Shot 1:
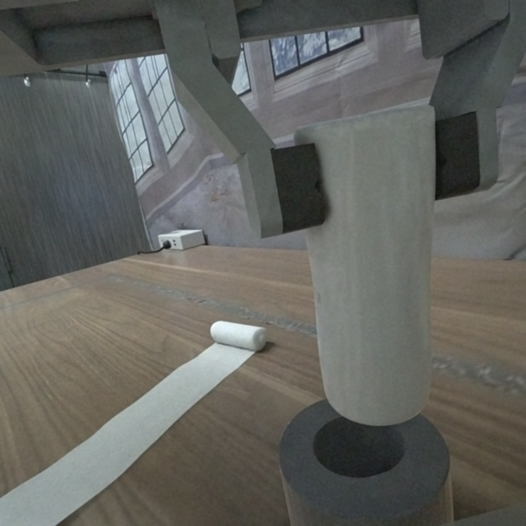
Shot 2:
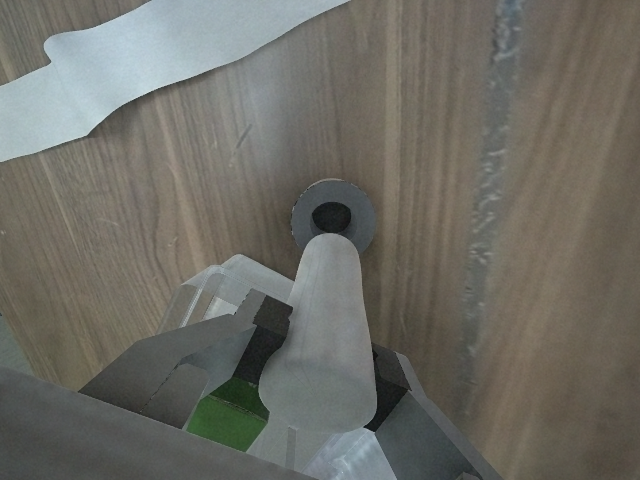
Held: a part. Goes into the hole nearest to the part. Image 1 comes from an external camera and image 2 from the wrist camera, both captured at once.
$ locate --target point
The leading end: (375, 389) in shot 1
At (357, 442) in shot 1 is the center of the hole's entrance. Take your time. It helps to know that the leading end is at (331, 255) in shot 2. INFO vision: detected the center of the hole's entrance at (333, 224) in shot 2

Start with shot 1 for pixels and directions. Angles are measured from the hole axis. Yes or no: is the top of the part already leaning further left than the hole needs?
no

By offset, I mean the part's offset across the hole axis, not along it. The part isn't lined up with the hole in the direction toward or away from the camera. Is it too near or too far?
Too near

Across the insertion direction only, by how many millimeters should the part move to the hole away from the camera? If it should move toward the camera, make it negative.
+9.7 mm

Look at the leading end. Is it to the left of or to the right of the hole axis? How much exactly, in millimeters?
right, 7.8 mm

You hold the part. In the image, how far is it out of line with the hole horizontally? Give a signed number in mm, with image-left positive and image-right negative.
-7.8 mm

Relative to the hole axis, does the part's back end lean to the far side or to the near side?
near side

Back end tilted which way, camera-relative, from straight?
Toward the camera.
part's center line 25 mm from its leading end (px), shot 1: (371, 320)
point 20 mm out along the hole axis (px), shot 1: (351, 393)
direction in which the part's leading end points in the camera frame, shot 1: [0.16, 0.92, 0.37]
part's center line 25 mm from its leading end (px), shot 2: (329, 280)
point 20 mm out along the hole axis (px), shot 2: (334, 231)
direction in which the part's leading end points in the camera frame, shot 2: [0.09, -0.41, 0.91]
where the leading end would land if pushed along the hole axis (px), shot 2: (330, 241)
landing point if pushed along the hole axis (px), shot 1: (384, 464)
